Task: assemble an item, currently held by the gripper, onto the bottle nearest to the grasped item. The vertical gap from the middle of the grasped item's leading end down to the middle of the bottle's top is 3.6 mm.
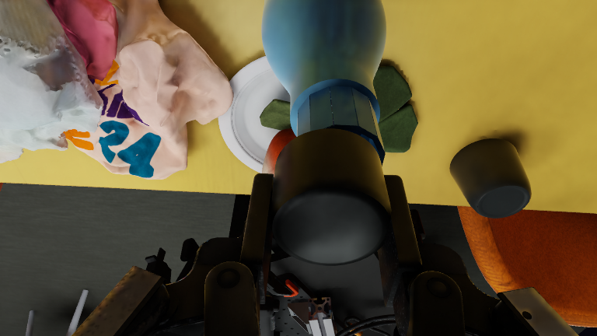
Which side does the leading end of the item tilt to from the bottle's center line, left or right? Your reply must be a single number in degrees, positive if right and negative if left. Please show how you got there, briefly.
Leading end at (327, 171)
20 mm back along its center line: (329, 212)
If it were straight, that would be at (330, 214)
The difference has a component of 1.6 px left
At about 3.18 px/mm, that's 1.6 / 3.18 = 0.5 mm
Its rear end leans asin(0.5 / 20) = 1° that way, so its leading end points right
So: 1
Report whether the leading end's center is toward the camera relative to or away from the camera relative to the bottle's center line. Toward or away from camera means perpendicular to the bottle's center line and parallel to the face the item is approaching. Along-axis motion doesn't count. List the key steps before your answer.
Leading end at (327, 171), bottle at (340, 160)
Gap along the axis ≈ 3.6 mm
Pushed straight on, it lands at (327, 165)
Its miss has a component of 3.3 px away from the camera
Scale that way ≈ 2.08 px/mm
Offset = 3.3 / 2.08 = 1.6 mm
So: away
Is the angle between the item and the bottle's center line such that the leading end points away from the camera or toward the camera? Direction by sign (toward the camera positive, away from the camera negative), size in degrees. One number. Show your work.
Leading end at (327, 171)
20 mm back along its center line: (329, 212)
If it were straight, that would be at (330, 214)
The difference has a component of 2.3 px toward the camera
At about 2.09 px/mm, that's 2.3 / 2.09 = 1.1 mm
Its rear end leans asin(1.1 / 20) = 3° that way, so its leading end points away from the camera
So: -3
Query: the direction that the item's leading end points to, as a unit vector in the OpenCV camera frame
[0.04, -0.63, 0.77]
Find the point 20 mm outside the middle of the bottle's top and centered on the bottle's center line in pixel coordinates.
(344, 201)
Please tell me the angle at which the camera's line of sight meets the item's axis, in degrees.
40
